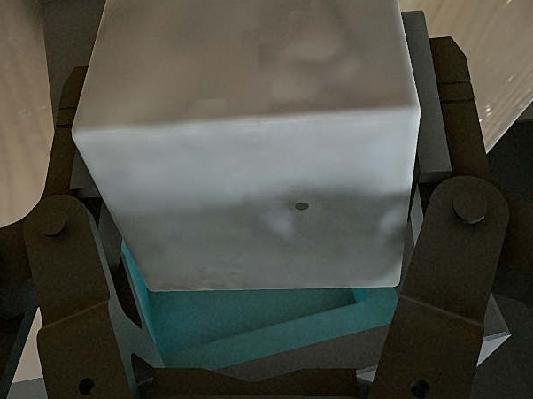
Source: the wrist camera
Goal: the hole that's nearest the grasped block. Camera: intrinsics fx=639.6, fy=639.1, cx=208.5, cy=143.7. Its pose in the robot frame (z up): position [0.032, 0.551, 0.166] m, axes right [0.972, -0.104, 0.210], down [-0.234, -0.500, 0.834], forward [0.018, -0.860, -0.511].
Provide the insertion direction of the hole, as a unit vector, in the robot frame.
[0.06, -1.00, 0.00]

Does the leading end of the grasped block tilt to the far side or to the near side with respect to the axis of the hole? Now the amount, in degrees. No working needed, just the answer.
11° to the near side

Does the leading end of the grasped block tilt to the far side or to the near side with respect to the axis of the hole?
near side

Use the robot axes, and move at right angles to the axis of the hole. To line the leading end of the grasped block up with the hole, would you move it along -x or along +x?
-x

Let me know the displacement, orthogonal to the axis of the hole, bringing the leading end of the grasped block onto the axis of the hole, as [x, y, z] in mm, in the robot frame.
[-12.8, -0.8, -1.5]

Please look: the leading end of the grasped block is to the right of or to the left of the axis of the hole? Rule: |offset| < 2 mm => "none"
right

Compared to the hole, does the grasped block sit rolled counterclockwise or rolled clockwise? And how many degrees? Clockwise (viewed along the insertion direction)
14° clockwise

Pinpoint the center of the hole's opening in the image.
[226, 224]

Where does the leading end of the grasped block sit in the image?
[270, 190]

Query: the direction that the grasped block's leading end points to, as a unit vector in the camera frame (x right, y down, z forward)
[0.16, 0.64, 0.75]

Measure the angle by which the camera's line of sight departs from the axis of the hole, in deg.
23

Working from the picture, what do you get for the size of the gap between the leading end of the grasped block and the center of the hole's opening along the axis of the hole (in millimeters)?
16

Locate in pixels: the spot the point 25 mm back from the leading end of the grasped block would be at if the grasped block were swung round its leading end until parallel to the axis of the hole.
[260, 139]

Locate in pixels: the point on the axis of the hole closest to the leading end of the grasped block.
[217, 198]

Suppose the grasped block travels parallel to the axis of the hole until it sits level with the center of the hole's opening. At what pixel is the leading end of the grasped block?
[275, 216]

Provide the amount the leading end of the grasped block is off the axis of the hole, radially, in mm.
13

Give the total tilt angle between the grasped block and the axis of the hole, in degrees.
11
